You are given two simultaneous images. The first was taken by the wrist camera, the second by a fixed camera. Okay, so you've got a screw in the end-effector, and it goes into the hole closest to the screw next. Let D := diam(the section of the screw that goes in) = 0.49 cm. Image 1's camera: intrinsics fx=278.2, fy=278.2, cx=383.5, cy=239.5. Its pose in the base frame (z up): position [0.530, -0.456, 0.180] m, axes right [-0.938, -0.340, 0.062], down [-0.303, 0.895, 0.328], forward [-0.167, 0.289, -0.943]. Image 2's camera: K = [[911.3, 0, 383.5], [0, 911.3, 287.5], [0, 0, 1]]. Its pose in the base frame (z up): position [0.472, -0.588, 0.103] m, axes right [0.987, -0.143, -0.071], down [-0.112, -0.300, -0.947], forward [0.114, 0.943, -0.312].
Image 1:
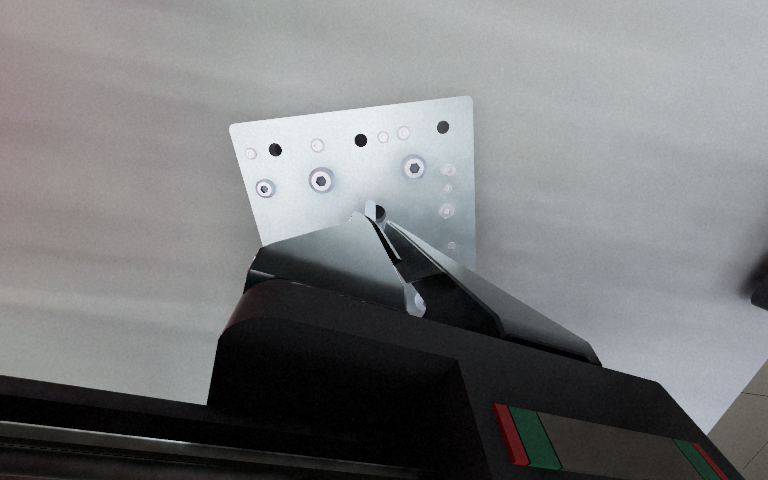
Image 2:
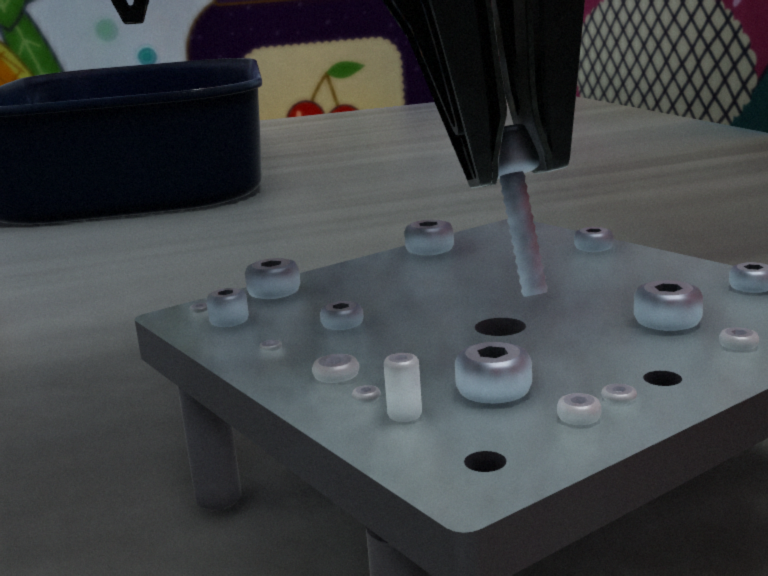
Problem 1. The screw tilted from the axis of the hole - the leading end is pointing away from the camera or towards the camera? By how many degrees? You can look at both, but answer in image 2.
17° towards
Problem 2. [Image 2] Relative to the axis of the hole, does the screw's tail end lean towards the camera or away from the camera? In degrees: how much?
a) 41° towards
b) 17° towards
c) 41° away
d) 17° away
d
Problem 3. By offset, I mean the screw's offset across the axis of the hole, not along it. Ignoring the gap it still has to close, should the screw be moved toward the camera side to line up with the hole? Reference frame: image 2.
No
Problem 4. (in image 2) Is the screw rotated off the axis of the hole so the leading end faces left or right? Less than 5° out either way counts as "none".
Right
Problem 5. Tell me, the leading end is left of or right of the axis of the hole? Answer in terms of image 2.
Right
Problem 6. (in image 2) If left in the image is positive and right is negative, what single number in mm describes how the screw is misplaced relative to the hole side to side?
-6.8 mm
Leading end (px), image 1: [370, 203]
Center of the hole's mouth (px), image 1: [376, 214]
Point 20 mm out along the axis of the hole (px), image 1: [378, 225]
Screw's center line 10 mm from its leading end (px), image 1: [370, 215]
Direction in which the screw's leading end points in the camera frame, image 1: [-0.02, -0.63, 0.78]
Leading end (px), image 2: [535, 294]
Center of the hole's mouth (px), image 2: [500, 326]
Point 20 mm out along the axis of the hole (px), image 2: [496, 227]
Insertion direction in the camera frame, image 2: [0.07, 0.95, 0.31]
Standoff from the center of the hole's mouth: 7.9 mm
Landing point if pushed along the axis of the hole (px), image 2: [536, 333]
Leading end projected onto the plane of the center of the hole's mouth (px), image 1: [370, 200]
